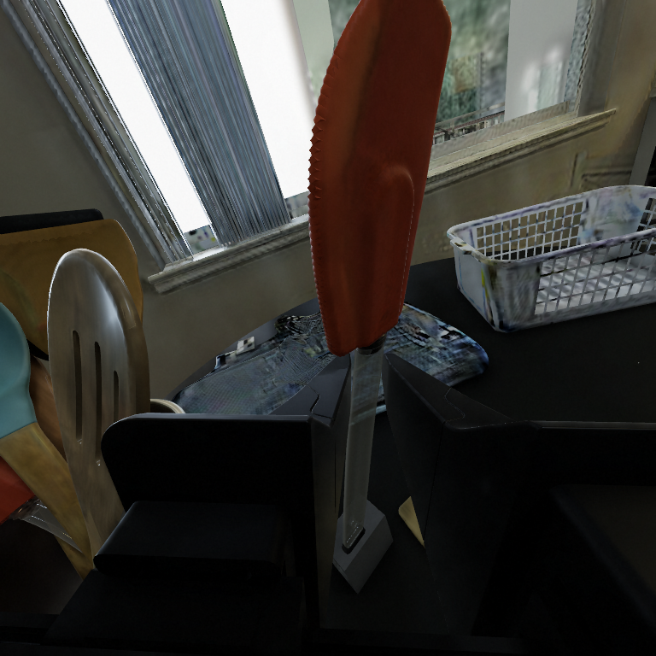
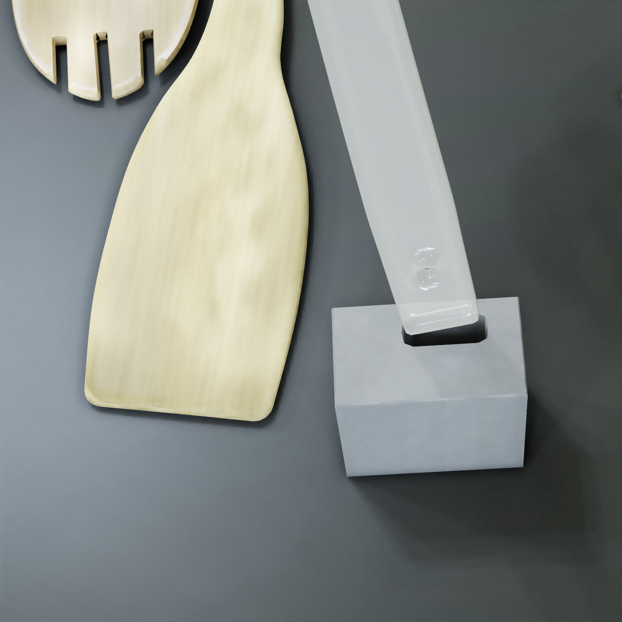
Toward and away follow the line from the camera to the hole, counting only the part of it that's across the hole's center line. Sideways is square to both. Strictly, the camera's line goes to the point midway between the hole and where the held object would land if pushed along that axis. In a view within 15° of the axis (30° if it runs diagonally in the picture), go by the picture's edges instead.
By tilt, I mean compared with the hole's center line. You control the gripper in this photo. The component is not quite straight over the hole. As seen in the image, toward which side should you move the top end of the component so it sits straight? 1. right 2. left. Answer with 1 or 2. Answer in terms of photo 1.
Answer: 2

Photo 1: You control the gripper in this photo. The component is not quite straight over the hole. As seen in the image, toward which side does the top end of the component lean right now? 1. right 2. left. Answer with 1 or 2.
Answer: 1

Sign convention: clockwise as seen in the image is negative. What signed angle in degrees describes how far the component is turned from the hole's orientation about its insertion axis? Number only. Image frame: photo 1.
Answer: 4.0

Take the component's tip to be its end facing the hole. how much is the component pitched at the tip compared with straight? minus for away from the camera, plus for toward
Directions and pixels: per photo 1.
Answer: -8.0°

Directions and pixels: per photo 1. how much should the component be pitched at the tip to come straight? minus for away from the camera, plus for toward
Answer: +8.0°
